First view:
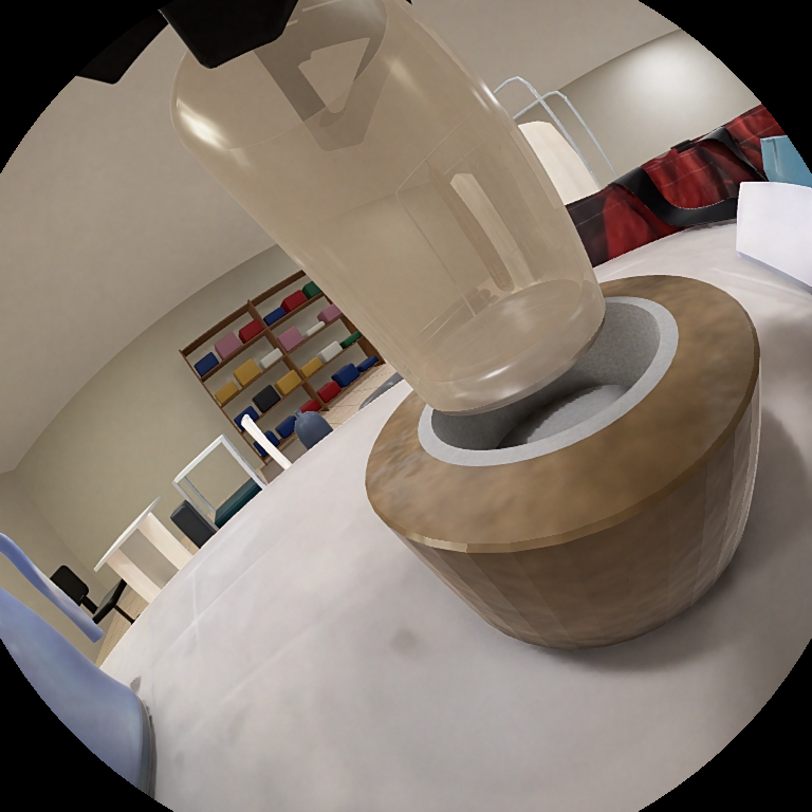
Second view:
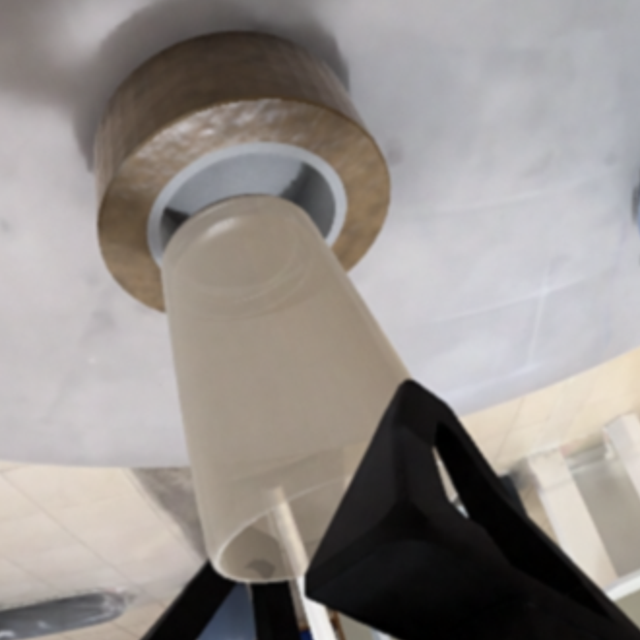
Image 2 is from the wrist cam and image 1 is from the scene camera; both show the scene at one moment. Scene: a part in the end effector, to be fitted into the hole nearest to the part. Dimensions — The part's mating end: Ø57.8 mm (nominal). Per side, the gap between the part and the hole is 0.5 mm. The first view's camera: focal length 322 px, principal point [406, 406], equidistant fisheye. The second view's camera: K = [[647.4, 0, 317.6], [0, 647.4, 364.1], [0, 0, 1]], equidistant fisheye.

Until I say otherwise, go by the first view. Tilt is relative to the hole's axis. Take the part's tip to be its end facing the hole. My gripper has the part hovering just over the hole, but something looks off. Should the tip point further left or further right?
Further left.
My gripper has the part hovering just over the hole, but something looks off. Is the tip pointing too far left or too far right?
Too far right.
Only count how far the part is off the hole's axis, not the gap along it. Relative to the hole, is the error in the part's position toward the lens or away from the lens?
Away from the lens
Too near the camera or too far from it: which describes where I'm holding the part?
Too far from it.
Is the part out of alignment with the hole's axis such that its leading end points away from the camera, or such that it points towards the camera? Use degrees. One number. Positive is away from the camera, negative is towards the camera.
+3
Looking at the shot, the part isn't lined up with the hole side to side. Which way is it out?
Left
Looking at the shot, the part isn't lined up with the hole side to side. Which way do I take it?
Right
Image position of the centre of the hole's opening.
[538, 361]
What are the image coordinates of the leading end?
[514, 350]
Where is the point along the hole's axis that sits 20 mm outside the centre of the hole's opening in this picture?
[497, 284]
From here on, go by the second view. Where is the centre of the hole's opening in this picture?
[248, 225]
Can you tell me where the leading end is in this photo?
[238, 252]
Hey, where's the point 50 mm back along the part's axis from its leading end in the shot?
[282, 370]
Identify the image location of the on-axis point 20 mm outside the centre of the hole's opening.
[261, 269]
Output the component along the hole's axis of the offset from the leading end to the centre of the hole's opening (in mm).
1.5 mm
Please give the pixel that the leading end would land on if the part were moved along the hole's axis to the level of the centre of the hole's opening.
[237, 249]
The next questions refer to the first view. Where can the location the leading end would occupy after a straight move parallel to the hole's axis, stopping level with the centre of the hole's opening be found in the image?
[517, 354]
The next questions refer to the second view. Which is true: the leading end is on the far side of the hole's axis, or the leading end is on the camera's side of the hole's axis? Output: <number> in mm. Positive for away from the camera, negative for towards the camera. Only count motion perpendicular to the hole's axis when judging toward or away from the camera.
+9.3
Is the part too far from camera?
Yes
